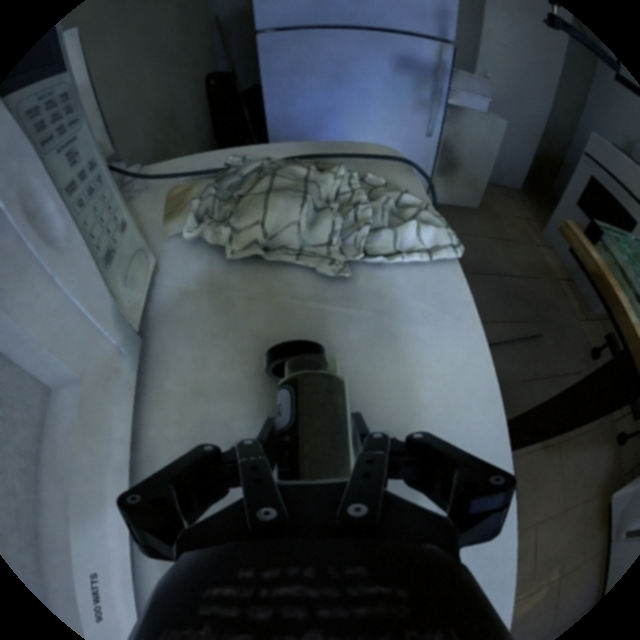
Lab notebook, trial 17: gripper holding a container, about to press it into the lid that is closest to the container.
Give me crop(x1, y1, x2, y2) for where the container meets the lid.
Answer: crop(230, 350, 460, 580)
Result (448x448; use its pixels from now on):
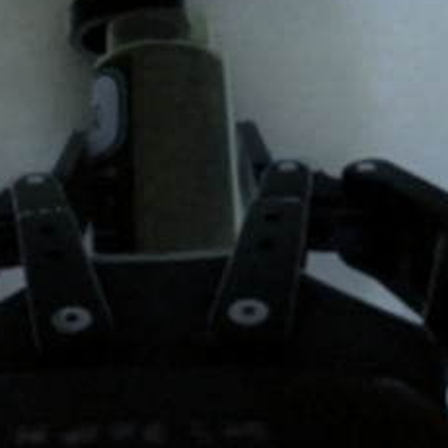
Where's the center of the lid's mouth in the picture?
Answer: [130, 38]
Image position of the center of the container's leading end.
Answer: [159, 28]
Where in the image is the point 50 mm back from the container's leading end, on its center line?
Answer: [164, 177]
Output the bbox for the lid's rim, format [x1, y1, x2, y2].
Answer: [81, 17, 178, 56]
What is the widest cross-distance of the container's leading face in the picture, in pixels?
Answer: 102 px
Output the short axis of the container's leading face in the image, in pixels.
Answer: 41 px
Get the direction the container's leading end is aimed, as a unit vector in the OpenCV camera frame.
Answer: [-0.04, -0.84, 0.54]
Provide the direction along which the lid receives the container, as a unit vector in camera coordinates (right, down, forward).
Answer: [-0.14, -0.83, 0.54]
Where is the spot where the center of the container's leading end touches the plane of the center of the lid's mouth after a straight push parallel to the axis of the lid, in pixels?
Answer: [158, 22]
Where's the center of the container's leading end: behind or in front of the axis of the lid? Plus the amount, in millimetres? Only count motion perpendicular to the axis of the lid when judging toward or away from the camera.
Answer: in front, 10.9 mm
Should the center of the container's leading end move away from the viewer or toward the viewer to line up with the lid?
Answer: away
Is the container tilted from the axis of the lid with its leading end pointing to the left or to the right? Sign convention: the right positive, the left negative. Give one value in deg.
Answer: 5.6
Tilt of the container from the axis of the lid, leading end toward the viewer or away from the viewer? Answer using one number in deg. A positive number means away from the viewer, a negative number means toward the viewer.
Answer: -0.1
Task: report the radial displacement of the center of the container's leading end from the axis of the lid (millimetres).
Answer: 15.1 mm
